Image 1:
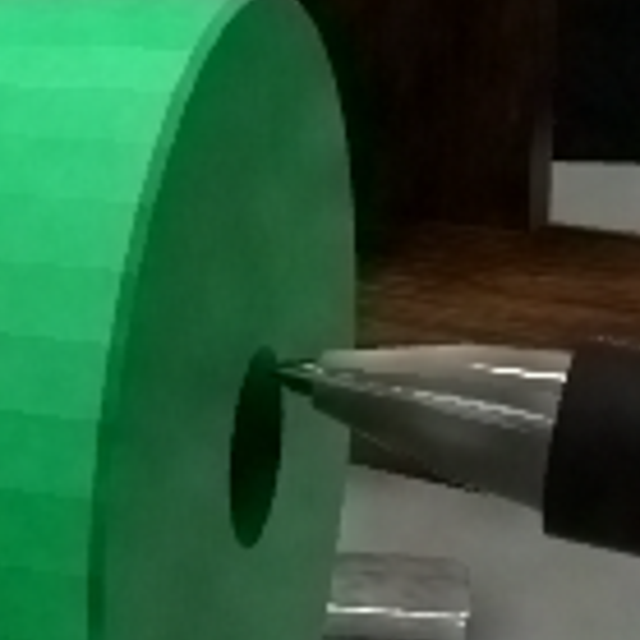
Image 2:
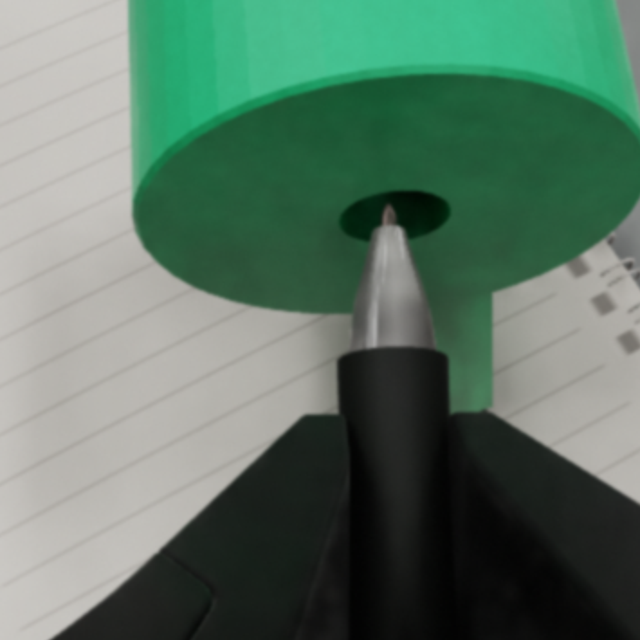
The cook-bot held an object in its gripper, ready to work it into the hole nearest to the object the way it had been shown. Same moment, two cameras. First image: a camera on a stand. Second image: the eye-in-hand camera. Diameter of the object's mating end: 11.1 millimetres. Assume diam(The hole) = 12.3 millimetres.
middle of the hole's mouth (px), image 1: (257, 446)
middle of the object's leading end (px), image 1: (271, 370)
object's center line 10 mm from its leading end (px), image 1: (441, 407)
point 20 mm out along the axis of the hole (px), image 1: (611, 490)
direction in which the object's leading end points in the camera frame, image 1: [-0.87, -0.17, 0.46]
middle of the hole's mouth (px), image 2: (394, 217)
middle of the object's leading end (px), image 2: (388, 204)
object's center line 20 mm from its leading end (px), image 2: (393, 392)
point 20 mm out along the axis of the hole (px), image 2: (416, 392)
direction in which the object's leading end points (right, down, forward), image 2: [-0.03, -0.95, 0.31]
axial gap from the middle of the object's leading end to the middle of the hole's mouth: 1.1 mm
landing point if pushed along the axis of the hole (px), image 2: (387, 195)
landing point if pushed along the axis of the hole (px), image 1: (252, 368)

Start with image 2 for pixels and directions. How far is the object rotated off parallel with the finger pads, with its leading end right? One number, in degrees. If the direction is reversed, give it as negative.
0

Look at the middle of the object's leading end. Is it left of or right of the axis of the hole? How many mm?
0.5 mm left

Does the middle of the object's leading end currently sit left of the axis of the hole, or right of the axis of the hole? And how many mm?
0.5 mm left

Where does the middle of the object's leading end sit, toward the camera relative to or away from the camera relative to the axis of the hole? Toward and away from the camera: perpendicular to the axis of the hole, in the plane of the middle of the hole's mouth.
toward

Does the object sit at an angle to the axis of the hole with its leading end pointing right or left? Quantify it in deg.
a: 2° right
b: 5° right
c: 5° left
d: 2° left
b

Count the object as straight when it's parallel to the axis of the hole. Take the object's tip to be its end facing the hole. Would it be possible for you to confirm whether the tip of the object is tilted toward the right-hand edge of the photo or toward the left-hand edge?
It is tilted toward the right-hand edge.

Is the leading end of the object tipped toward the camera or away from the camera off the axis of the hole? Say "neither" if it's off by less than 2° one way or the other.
toward

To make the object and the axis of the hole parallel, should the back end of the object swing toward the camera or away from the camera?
toward

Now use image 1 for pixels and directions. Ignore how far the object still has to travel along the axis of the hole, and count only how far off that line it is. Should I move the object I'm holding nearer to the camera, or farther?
I should move it farther.
